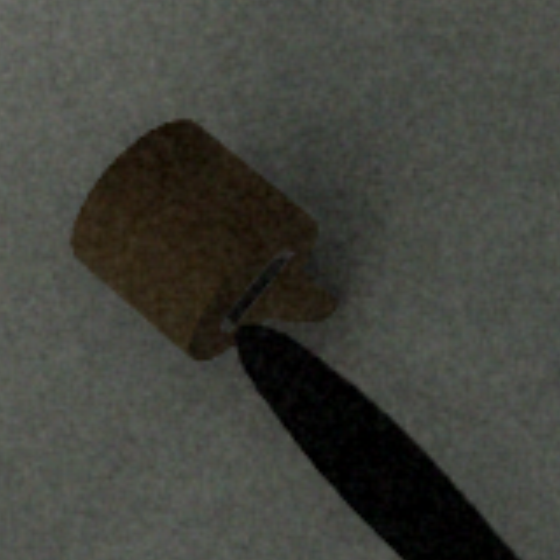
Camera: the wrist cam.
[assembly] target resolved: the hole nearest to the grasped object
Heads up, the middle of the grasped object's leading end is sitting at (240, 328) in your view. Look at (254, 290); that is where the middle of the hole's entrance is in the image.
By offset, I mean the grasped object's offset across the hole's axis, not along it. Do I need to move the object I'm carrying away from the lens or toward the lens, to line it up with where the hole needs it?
I need to move it away from the lens.
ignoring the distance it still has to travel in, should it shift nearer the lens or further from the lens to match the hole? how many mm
further from the lens, 4.3 mm
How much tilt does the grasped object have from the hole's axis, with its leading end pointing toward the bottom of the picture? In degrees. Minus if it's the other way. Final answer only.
-4
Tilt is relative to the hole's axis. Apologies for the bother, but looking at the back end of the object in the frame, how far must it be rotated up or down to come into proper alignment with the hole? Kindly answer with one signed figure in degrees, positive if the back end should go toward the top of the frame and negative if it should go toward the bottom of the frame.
+4°
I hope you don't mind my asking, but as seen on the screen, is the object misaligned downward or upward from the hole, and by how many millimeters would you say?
Downward, 5.5 mm
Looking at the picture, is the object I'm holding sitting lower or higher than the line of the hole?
lower
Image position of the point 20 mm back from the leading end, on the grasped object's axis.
(333, 422)
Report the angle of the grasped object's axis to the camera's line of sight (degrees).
73
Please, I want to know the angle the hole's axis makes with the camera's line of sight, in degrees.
72
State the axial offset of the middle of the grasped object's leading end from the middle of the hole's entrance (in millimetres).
3.5
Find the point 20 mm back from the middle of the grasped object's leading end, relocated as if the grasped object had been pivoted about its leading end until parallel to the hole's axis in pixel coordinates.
(340, 414)
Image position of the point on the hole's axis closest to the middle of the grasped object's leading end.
(271, 305)
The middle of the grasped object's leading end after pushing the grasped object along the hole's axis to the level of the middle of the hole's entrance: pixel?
(223, 313)
